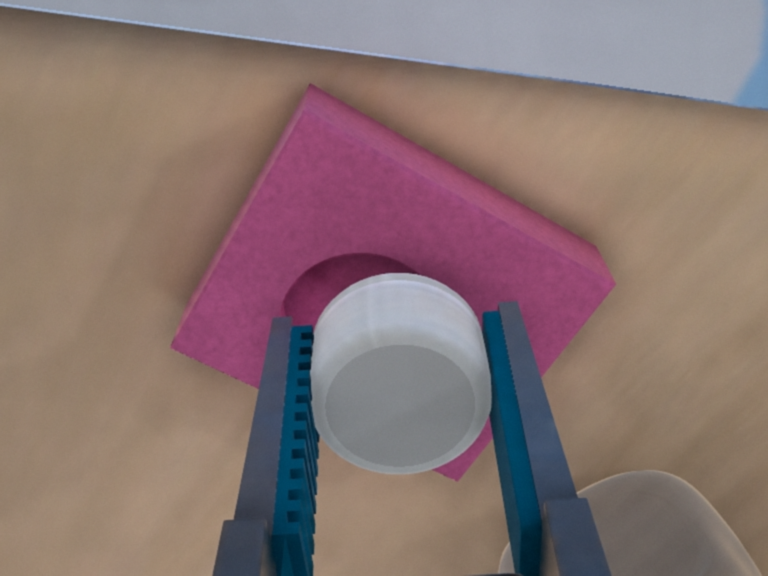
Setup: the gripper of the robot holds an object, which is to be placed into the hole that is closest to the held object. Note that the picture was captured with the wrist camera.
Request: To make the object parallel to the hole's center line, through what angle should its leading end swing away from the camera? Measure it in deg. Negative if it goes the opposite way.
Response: 1
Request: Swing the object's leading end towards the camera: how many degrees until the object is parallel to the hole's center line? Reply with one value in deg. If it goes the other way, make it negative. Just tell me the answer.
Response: -1
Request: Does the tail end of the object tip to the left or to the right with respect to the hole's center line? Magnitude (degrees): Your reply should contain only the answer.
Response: 0°
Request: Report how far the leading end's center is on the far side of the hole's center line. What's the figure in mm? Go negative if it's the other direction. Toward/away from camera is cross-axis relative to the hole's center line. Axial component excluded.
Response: -6.1
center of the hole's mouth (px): (360, 326)
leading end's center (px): (397, 341)
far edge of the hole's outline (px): (362, 394)
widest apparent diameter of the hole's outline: 164 px
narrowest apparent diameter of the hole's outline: 140 px
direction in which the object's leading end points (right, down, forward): [-0.01, -0.48, 0.88]
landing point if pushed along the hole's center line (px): (395, 301)
